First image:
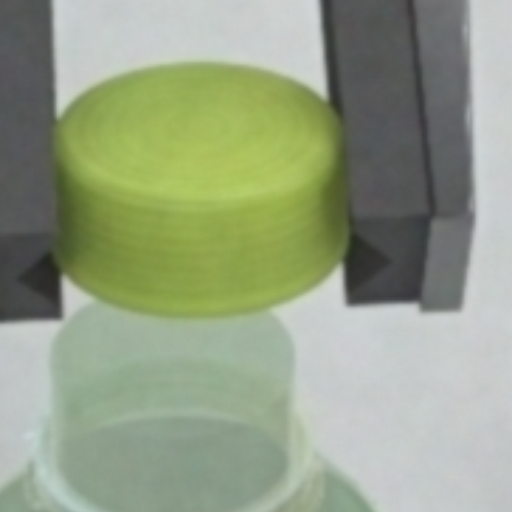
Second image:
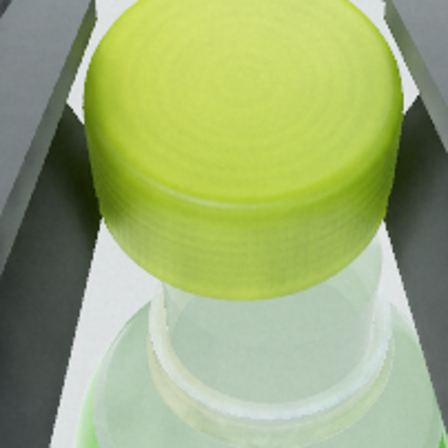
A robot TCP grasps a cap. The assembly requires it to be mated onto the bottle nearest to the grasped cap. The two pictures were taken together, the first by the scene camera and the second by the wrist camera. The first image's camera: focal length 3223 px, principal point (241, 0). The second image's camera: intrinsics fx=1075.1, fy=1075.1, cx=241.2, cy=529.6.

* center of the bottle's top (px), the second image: (271, 255)

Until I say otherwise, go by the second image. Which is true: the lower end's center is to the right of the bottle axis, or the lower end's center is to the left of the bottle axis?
left

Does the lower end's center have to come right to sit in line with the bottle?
yes
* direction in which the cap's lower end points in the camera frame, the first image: [0.01, 0.89, 0.47]

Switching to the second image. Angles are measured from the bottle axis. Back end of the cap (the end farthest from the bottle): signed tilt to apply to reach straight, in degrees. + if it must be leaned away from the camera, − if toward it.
5°

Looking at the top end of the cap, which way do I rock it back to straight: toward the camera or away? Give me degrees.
Away from the camera, 5°
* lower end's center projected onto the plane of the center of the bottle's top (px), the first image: (200, 345)
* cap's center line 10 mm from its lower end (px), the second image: (243, 103)
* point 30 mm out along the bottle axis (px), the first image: (167, 120)
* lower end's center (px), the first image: (199, 236)

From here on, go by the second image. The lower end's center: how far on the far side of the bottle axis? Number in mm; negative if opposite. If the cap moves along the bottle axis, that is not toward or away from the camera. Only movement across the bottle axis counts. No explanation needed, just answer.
-1.7
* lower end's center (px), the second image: (243, 174)
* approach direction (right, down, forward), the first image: [0.00, 0.84, 0.54]
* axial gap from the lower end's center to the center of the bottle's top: 14.2 mm
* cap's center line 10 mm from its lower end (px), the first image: (197, 152)
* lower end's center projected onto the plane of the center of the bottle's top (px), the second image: (244, 267)
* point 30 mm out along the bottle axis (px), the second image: (275, 30)
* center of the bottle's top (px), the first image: (172, 357)
